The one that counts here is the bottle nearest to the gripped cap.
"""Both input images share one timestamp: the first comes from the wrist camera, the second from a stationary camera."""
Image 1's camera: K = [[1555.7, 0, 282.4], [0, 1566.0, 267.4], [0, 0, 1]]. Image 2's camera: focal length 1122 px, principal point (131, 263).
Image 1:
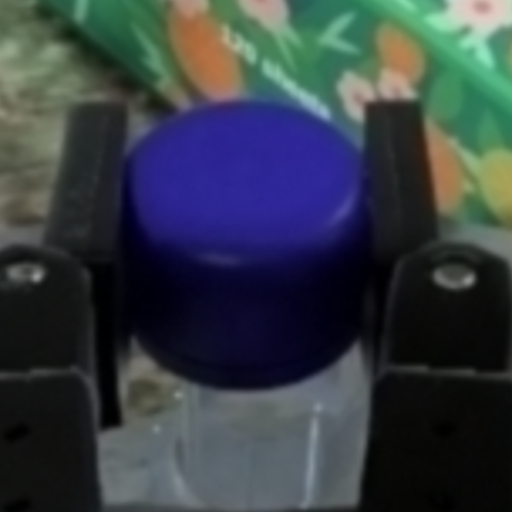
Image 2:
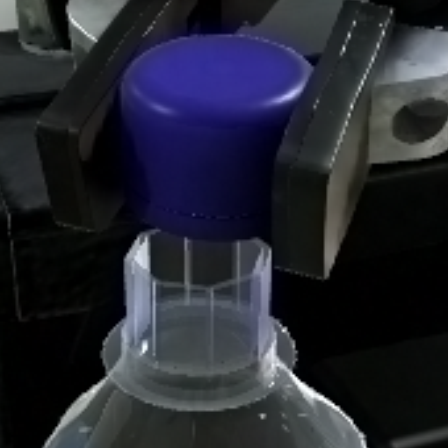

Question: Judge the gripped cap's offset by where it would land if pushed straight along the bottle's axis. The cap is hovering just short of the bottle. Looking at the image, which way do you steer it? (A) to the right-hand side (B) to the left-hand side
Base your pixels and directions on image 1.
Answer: A
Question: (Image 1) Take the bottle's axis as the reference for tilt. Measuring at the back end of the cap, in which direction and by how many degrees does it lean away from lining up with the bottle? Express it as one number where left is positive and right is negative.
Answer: +3°
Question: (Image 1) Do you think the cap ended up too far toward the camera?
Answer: No
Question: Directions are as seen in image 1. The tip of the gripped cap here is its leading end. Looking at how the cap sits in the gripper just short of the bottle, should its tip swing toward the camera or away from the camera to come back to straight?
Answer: Its tip should swing 5° away from the camera.
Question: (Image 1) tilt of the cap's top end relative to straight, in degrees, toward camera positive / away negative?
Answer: -5°
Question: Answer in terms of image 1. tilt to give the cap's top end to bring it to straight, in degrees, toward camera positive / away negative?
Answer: +5°
